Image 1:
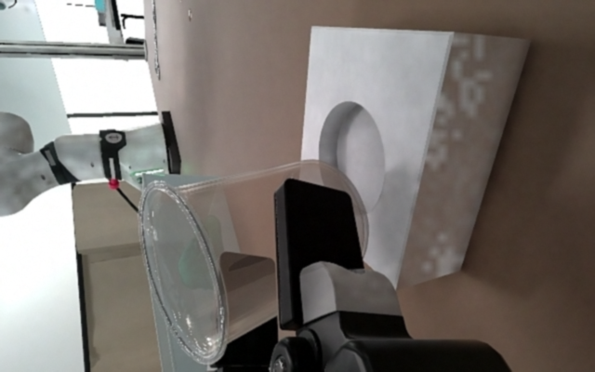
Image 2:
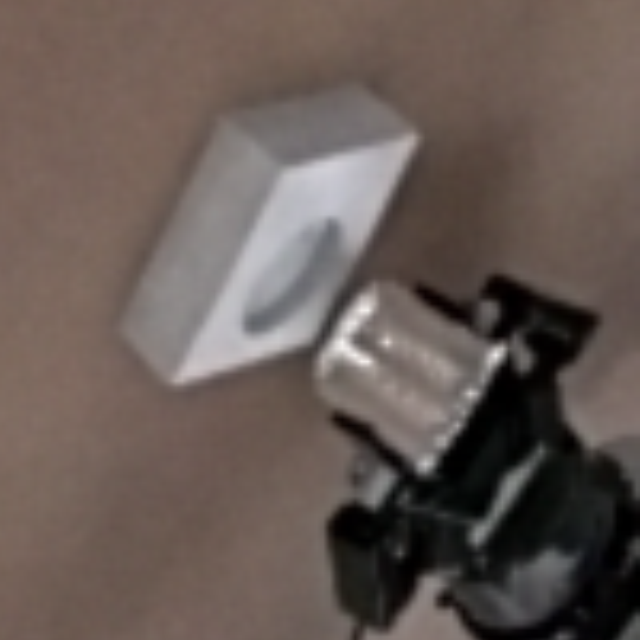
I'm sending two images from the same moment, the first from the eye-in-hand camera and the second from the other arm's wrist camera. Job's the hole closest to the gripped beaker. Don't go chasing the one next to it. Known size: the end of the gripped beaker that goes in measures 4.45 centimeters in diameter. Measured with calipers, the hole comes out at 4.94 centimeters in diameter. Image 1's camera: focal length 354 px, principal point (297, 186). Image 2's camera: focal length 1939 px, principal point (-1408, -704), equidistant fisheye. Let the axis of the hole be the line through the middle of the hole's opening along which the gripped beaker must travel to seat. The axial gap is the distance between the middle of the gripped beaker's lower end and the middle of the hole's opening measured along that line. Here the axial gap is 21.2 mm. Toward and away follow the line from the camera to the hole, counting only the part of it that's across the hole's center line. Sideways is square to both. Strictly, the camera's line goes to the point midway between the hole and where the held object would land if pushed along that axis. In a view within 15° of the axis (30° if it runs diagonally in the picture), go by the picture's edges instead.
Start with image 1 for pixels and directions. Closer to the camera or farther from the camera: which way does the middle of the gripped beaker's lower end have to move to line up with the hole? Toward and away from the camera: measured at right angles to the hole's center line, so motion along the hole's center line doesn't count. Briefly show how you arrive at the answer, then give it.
Image 1: leading end at (325, 216), hole at (347, 160)
Image 2: leading end at (344, 331), hole at (292, 277)
Let g be the gap along the axis, d the offset away from image 1's camera, and s the offset downward in image 1
s ≈ 21.1 mm
In image 1 it looks 9.8 mm out along the axis: 0.83 g + 0.55 d - 0.05 s = 9.8
In image 2 it looks 0.8 mm across the axis (down is positive): 0.84 d + 0.53 s = 0.8
Solving: g = 21.3 mm, d = -12.4 mm
Final answer: Farther

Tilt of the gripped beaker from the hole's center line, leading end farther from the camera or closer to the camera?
Farther

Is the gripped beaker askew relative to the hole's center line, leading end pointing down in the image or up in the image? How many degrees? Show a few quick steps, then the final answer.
Leading end at (325, 216)
50 mm back along its center line: (202, 263)
If it were straight, that would be at (186, 241)
The difference has a component of 19.0 px down in the image
At about 3.39 px/mm, that's 19.0 / 3.39 = 5.6 mm
Its back end leans asin(5.6 / 50) = 6° that way, so its leading end points up in the image
Final answer: Up, 6 degrees

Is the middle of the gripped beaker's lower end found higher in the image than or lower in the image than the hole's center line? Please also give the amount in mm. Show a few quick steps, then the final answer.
Leading end at (325, 216), hole at (347, 160)
Gap along the axis ≈ 21.2 mm
Pushed straight in, it lands at (371, 208)
Its miss has a component of 51.0 px down in the image
Scale that way ≈ 2.42 px/mm
Offset = 51.0 / 2.42 = 21.1 mm
Final answer: Lower, 21.1 mm
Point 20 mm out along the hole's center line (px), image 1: (305, 164)
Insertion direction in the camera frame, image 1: [0.90, -0.12, 0.43]
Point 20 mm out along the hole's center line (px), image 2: (325, 309)
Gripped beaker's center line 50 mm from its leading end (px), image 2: (445, 398)
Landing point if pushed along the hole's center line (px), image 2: (309, 297)

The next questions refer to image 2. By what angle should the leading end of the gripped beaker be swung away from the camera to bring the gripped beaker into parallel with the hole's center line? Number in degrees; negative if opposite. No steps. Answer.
13

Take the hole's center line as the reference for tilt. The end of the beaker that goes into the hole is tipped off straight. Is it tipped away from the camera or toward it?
toward
